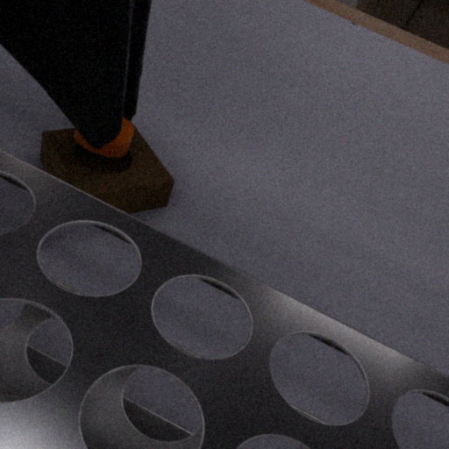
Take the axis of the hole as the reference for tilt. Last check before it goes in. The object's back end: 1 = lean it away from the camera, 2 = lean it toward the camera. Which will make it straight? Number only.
2

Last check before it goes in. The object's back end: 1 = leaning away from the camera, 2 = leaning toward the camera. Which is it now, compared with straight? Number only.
1

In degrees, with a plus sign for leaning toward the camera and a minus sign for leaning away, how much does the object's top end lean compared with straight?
-15°

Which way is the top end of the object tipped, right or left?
It's tipped right.

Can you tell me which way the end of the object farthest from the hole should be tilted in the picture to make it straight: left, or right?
Left

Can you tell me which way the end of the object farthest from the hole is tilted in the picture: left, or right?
Right

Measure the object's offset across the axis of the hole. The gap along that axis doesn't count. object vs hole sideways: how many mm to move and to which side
2 mm, right
